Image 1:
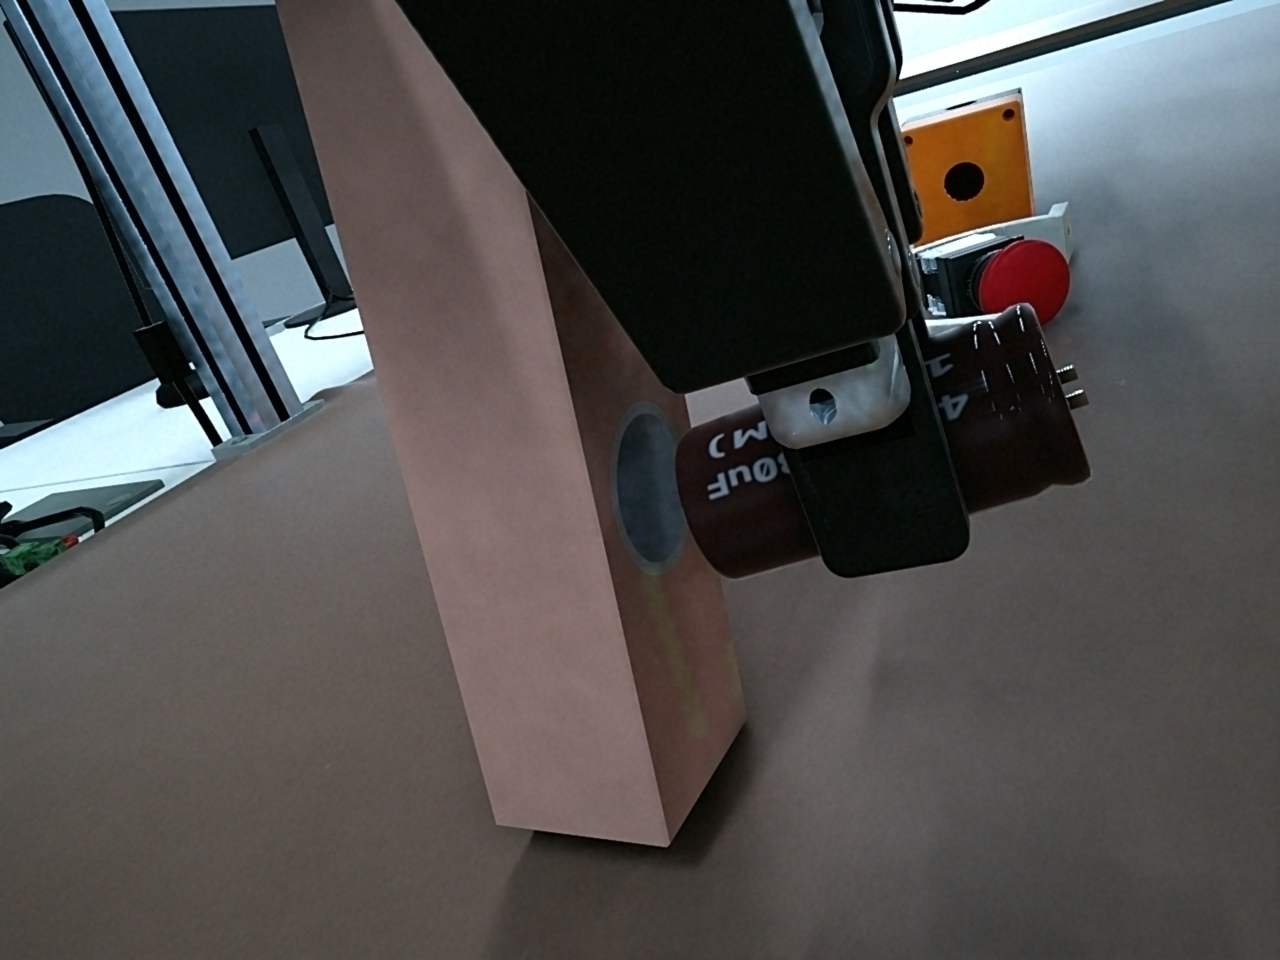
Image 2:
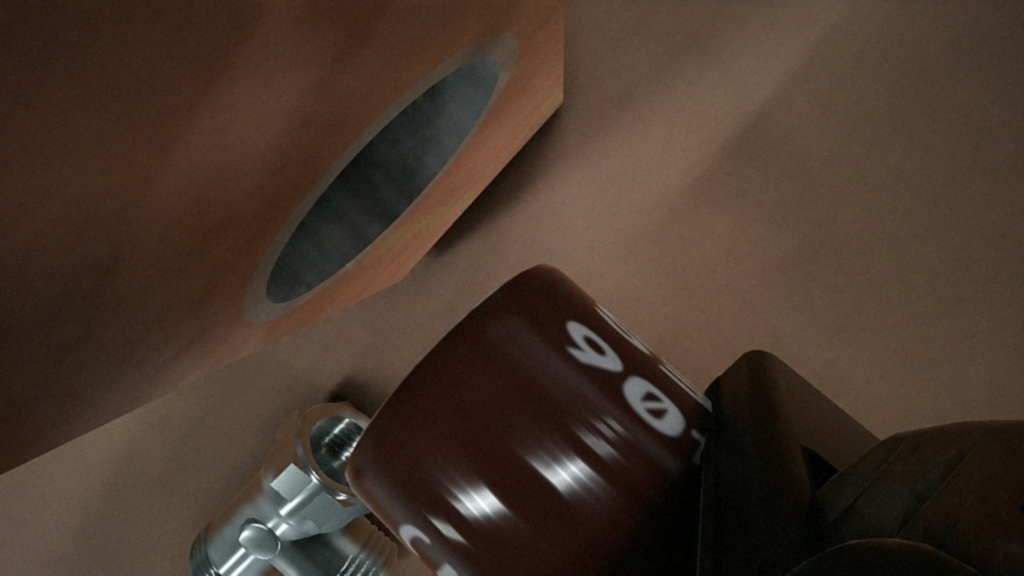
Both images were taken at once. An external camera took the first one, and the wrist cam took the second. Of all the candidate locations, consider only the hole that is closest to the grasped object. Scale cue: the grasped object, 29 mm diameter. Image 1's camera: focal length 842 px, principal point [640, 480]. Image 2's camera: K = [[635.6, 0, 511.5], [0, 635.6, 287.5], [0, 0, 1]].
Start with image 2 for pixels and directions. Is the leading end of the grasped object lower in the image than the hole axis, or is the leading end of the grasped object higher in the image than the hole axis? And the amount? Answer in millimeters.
9 mm lower
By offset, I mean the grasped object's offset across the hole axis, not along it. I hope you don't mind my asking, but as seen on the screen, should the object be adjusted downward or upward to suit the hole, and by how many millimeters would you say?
Upward, 9 mm
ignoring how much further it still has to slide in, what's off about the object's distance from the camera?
it's too far
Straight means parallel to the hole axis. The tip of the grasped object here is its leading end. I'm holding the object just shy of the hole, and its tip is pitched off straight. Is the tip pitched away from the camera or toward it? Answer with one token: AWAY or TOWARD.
AWAY
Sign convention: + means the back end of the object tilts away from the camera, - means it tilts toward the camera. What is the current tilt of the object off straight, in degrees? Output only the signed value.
-13
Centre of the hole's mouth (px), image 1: [653, 487]
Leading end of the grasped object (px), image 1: [712, 504]
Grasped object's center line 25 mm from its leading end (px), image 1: [842, 462]
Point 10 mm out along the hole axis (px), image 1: [699, 483]
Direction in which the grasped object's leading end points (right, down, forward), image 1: [-0.84, 0.30, 0.45]
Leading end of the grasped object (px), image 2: [451, 367]
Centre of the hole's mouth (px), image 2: [390, 186]
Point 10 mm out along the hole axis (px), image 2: [468, 259]
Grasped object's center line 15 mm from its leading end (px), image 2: [563, 474]
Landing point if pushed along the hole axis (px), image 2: [332, 257]
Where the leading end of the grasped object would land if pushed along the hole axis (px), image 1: [635, 510]
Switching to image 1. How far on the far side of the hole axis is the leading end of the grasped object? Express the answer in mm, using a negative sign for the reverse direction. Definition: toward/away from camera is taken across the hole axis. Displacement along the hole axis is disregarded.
-9
